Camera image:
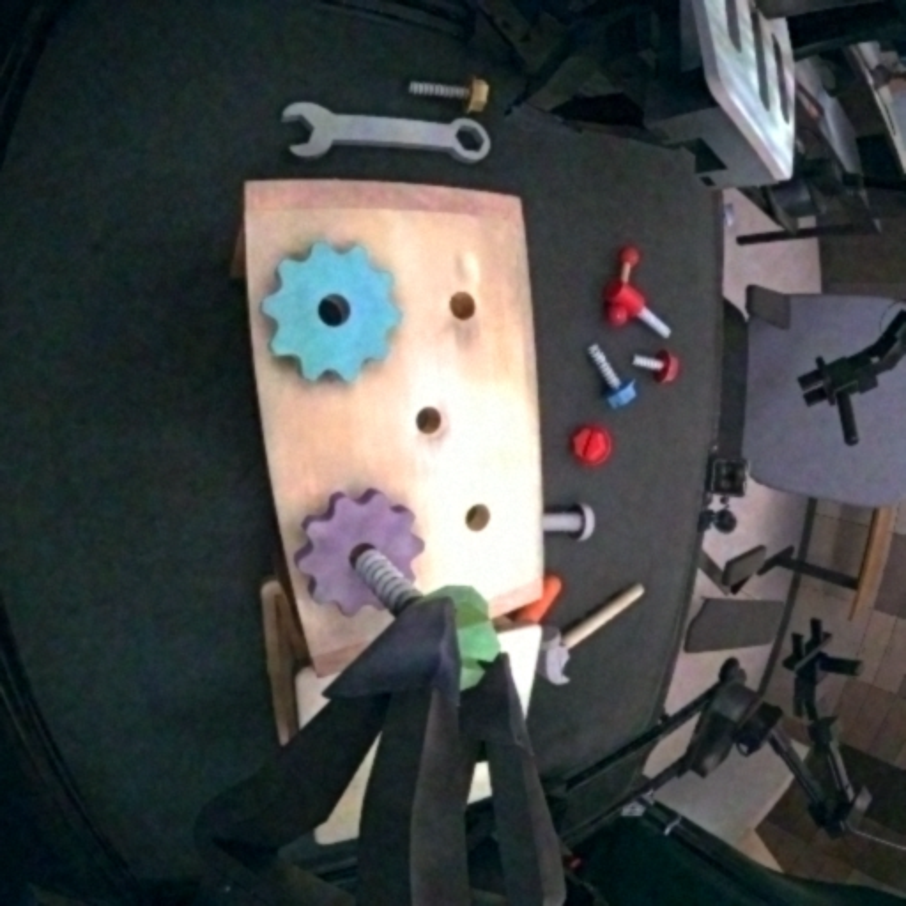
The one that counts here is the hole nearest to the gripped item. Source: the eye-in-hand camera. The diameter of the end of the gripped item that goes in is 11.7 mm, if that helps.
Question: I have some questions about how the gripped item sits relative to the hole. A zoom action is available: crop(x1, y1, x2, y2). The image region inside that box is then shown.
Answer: crop(300, 450, 480, 630)
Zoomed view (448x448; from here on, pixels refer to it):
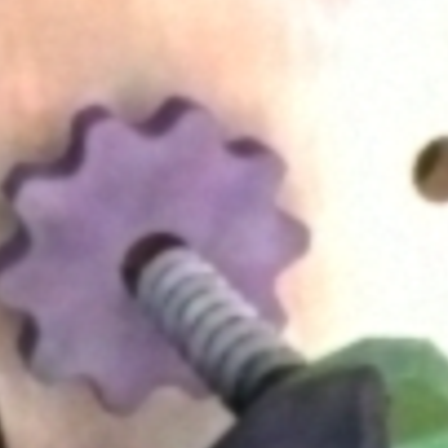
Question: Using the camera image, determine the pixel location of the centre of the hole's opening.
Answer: (157, 268)
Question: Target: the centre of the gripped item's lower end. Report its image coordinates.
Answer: (168, 277)
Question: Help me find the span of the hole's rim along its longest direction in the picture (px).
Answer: 75 px
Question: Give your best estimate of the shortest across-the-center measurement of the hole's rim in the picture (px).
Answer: 66 px
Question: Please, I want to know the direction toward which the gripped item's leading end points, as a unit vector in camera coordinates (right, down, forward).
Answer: [-0.57, -0.29, 0.77]
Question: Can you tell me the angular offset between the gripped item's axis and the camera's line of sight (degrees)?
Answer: 39.3 degrees
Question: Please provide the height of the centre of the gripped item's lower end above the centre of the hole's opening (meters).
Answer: 0.0167 m
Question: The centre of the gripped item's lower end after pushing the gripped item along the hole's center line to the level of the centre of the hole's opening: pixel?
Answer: (132, 239)
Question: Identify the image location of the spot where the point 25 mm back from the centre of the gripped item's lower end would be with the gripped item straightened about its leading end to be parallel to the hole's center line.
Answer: (234, 346)
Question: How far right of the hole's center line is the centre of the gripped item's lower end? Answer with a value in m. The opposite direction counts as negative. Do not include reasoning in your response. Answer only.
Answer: -0.0038
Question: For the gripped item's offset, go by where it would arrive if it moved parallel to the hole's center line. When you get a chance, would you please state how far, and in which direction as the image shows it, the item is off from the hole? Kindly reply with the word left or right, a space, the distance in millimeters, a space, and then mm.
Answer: left 3.8 mm
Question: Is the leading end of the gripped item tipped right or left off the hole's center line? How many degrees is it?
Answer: Left, 5.9 degrees
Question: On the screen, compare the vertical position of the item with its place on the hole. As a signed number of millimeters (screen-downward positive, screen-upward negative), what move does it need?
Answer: +5.6 mm
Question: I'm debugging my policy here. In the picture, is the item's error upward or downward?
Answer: Upward
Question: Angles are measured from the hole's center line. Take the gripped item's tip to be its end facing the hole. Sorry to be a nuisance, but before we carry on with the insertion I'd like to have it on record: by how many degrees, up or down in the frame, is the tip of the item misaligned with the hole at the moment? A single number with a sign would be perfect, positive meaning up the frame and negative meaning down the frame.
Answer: +8.9°
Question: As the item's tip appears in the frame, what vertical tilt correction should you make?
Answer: Tip tilted down
